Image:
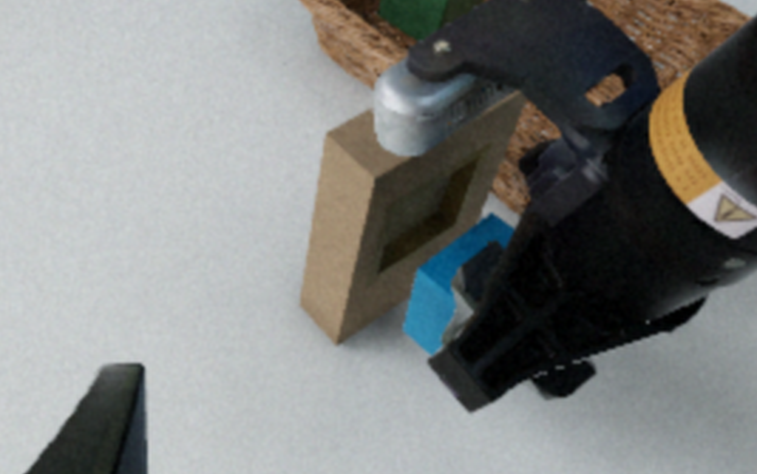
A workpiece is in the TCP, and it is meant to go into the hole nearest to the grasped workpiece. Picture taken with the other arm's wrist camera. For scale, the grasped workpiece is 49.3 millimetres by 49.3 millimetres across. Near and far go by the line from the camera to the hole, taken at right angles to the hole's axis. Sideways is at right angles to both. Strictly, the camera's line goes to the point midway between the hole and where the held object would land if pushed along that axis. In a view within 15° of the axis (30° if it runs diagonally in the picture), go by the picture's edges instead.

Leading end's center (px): (445, 272)
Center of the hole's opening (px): (427, 217)
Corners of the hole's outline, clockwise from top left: (394, 208), (480, 155), (454, 224), (376, 275)
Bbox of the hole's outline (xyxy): [376, 155, 480, 275]
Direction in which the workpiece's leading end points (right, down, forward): [-0.62, -0.56, 0.56]
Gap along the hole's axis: 24 mm
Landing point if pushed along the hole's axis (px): (409, 237)
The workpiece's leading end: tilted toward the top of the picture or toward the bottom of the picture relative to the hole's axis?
Down
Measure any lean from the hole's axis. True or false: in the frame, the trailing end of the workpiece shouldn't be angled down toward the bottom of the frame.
False
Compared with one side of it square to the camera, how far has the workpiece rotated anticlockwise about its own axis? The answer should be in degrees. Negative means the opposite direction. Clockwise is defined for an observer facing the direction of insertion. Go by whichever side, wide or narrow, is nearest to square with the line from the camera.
-34
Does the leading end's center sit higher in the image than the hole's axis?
No
